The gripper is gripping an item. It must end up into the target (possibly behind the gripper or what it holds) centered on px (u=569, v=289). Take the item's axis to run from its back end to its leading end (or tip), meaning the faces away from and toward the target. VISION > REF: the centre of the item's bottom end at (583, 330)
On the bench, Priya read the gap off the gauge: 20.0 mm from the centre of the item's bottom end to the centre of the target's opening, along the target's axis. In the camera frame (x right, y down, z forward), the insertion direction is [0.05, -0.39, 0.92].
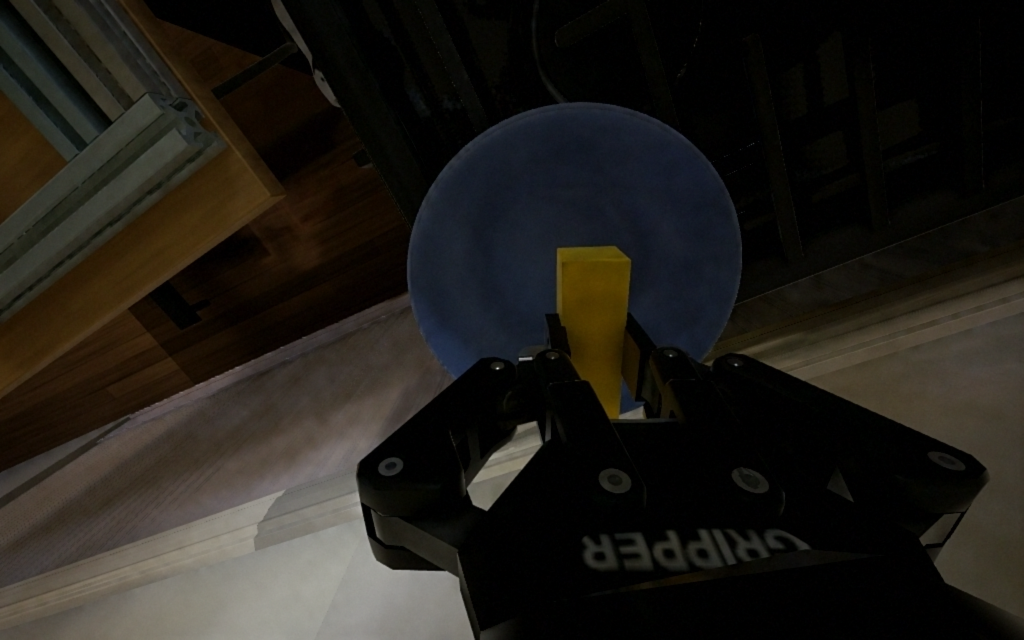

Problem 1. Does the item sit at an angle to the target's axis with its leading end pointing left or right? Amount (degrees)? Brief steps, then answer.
Leading end at (583, 330)
20 mm back along its center line: (589, 348)
If it were straight, that would be at (589, 349)
The difference has a component of 0.9 px right
At about 2.34 px/mm, that's 0.9 / 2.34 = 0.4 mm
Its back end leans asin(0.4 / 20) = 1° that way, so its leading end points left
Answer: Left, 1 deg
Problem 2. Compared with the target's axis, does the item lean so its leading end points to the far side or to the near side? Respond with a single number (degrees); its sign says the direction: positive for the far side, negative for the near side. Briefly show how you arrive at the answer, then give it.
Leading end at (583, 330)
20 mm back along its center line: (589, 348)
If it were straight, that would be at (589, 349)
The difference has a component of 0.6 px to the near side
At about 2.04 px/mm, that's 0.6 / 2.04 = 0.3 mm
Its back end leans asin(0.3 / 20) = 1° that way, so its leading end points to the far side
Answer: +1
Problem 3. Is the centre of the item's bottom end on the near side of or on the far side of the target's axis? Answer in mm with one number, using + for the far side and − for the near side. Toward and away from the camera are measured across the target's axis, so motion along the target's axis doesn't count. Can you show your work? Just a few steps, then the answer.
Leading end at (583, 330), target at (569, 289)
Gap along the axis ≈ 20.0 mm
Pushed straight in, it lands at (578, 314)
Its miss has a component of 26.5 px to the far side
Scale that way ≈ 1.77 px/mm
Offset = 26.5 / 1.77 = 15.0 mm
Answer: +15.0
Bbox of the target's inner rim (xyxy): [411, 109, 736, 419]
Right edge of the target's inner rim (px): (736, 240)
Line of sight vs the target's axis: 19 deg
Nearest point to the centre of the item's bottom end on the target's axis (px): (573, 303)
